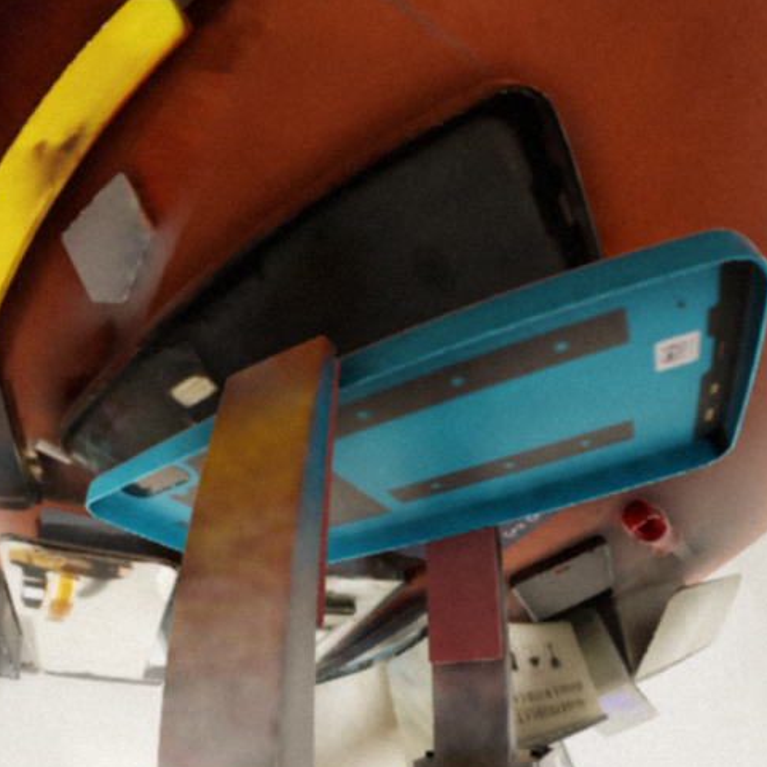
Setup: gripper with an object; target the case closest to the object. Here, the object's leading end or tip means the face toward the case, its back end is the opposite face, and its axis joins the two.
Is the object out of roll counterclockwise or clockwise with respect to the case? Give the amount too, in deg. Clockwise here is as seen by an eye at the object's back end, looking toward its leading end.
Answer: Clockwise, 1°
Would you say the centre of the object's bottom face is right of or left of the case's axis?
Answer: Right
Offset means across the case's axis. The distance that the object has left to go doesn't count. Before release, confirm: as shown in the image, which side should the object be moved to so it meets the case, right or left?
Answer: Left
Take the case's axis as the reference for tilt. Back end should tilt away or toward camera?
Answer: toward
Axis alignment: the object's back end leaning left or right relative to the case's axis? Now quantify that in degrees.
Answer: Left, 12°
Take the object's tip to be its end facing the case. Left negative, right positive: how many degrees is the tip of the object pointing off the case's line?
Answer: 12°
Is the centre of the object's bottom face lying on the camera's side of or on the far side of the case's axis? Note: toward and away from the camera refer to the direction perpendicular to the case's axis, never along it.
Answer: Far side
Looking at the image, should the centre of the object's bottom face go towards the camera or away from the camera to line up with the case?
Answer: Towards
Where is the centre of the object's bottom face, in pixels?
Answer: (395, 457)
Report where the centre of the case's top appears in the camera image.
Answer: (325, 363)
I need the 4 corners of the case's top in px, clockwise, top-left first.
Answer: (44, 447), (540, 65), (618, 307), (224, 541)
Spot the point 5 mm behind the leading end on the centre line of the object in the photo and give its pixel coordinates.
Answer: (397, 475)
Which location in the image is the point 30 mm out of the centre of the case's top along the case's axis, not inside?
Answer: (342, 442)
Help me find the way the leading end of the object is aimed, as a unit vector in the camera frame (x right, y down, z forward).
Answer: [-0.08, -0.87, 0.49]
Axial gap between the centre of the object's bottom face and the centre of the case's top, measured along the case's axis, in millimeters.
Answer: 33.8 mm
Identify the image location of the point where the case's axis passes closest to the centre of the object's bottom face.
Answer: (345, 454)
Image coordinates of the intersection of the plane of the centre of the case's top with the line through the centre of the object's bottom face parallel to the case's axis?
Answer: (368, 368)
